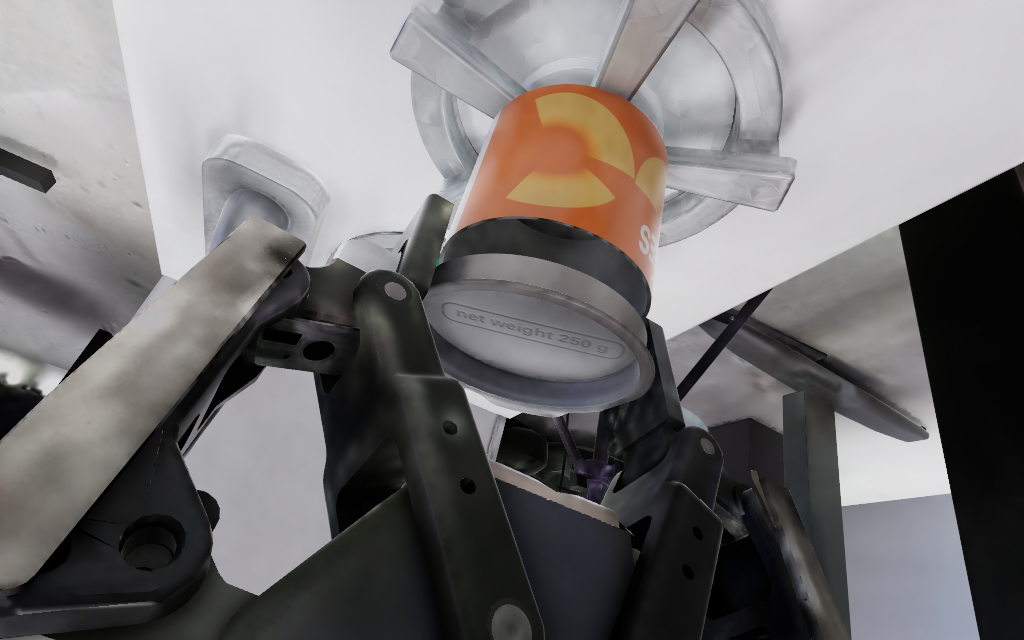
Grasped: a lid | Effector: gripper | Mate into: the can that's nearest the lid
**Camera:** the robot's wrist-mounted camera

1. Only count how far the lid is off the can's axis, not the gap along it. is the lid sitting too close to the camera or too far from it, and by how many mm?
too close to the camera, 12.7 mm
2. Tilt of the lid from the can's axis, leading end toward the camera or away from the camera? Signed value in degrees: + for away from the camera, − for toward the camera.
-1.0
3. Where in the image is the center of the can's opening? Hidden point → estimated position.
[542, 290]
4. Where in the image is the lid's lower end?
[529, 326]
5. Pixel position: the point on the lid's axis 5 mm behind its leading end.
[525, 343]
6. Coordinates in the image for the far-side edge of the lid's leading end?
[517, 372]
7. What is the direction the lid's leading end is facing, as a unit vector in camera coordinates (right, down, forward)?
[0.23, -0.84, 0.49]
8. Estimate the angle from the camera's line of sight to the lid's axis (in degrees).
60.9°
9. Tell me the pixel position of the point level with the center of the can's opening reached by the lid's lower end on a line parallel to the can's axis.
[545, 264]
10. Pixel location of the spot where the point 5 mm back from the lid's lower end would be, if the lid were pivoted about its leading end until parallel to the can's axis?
[525, 343]
